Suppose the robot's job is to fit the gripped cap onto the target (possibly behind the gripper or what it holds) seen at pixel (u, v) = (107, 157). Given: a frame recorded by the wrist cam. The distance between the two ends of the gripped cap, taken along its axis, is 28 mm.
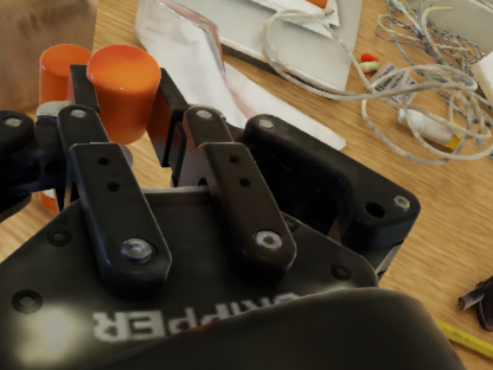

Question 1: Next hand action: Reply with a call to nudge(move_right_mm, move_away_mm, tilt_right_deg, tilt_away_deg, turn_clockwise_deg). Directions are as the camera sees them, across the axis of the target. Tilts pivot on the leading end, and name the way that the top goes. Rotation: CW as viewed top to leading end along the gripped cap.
nudge(0.2, -4.7, -2, 4, 0)
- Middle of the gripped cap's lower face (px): [114, 119]
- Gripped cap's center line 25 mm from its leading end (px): [124, 71]
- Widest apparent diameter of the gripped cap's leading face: 68 px
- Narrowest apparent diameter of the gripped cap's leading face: 50 px
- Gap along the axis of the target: 16.9 mm
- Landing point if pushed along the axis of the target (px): [108, 149]
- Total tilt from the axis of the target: 5°
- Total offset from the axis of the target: 4.7 mm
